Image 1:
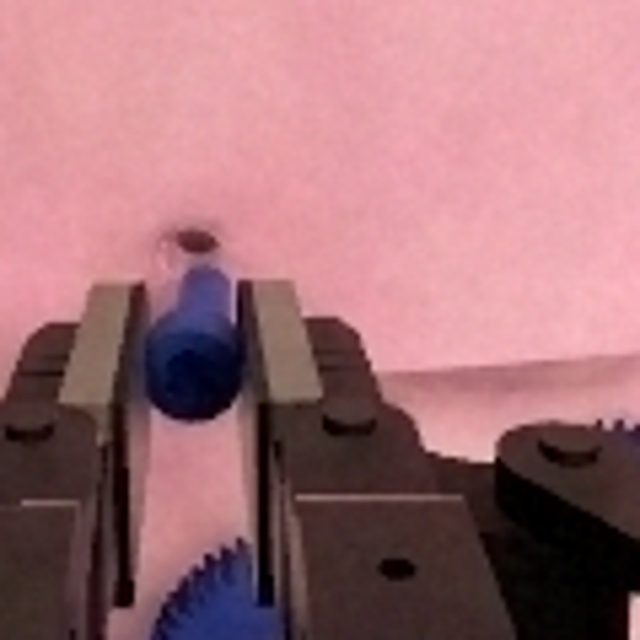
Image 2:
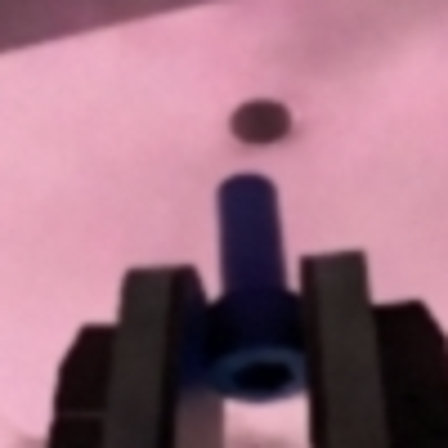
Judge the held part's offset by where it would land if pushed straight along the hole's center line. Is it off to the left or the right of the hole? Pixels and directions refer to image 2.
left
